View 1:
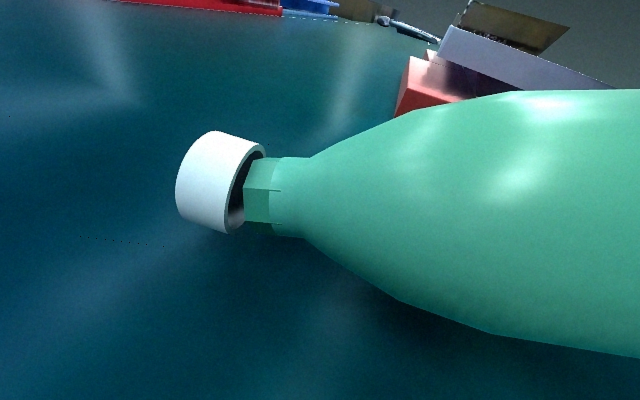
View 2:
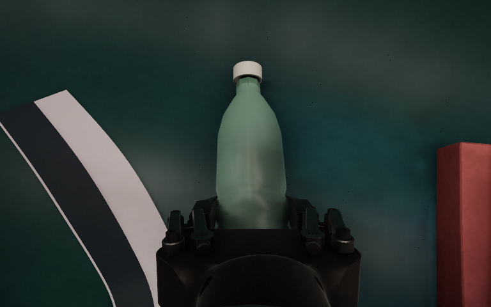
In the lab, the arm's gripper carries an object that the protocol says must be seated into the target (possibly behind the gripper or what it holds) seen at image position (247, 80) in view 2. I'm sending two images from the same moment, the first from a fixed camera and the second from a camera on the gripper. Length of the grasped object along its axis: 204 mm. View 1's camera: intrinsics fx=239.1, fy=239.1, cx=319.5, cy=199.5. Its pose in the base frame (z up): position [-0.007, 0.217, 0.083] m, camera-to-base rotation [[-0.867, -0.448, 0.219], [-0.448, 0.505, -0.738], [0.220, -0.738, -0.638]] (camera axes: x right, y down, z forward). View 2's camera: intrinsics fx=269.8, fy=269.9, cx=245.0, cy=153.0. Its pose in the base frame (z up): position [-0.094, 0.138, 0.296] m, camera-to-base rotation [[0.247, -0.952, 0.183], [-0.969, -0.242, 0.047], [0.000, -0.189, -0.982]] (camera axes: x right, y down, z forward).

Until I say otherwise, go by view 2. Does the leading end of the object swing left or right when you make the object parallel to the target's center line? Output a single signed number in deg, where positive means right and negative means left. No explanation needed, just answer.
1
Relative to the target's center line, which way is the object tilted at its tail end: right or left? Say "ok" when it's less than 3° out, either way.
ok
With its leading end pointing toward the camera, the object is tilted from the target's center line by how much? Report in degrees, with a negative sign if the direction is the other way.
-17
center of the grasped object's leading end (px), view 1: (261, 194)
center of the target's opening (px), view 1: (248, 189)
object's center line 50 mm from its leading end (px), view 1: (424, 207)
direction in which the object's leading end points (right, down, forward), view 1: [-0.98, -0.08, 0.20]
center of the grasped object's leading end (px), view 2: (248, 85)
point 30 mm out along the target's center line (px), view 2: (248, 107)
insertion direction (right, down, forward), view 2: [-0.01, -0.98, 0.19]
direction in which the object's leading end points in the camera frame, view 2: [-0.02, -0.89, 0.46]
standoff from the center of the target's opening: 4.7 mm
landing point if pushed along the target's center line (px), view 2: (248, 81)
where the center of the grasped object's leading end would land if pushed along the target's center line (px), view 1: (248, 190)
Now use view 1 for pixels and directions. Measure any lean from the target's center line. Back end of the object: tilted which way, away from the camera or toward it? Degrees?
Toward the camera, 11°
